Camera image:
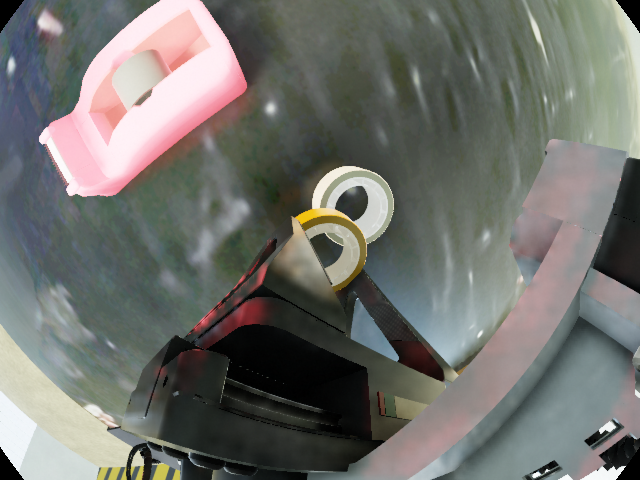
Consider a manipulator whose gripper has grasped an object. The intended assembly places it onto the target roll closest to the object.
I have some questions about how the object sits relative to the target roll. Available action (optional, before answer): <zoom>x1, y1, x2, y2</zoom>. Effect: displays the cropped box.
<zoom>240, 130, 460, 350</zoom>
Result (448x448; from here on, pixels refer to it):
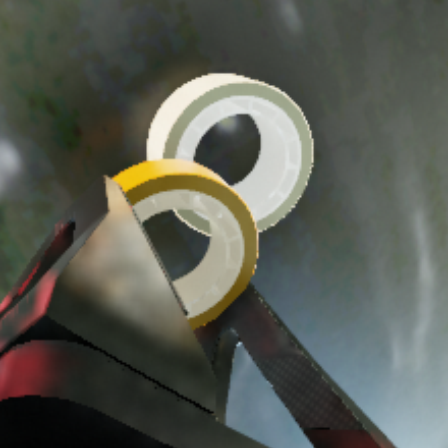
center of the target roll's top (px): (240, 162)
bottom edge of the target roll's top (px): (236, 239)
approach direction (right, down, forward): [-0.21, -0.36, 0.91]
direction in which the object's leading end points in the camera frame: [-0.22, -0.37, 0.90]
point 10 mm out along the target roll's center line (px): (255, 173)
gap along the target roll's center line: 1.0 mm
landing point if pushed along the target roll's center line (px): (162, 237)
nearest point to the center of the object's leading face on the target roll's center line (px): (242, 163)

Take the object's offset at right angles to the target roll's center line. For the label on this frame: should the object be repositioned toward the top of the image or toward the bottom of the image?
Top

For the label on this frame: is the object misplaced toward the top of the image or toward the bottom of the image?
Bottom

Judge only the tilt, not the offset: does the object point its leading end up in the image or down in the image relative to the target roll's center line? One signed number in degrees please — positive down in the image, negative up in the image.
0
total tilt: 1°
